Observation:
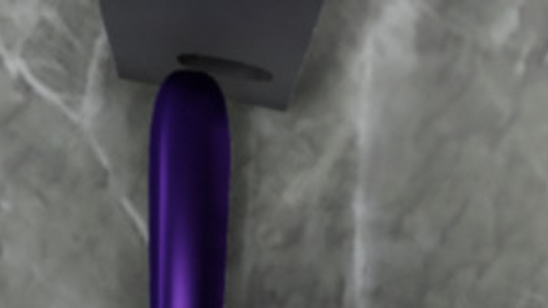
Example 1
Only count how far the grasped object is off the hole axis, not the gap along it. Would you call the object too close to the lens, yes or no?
Yes
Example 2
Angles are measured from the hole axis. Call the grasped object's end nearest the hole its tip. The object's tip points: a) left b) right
a
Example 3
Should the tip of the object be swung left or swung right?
It should be swung right.
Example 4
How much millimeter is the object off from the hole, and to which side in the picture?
7 mm to the left
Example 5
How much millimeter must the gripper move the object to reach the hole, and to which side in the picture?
7 mm to the right
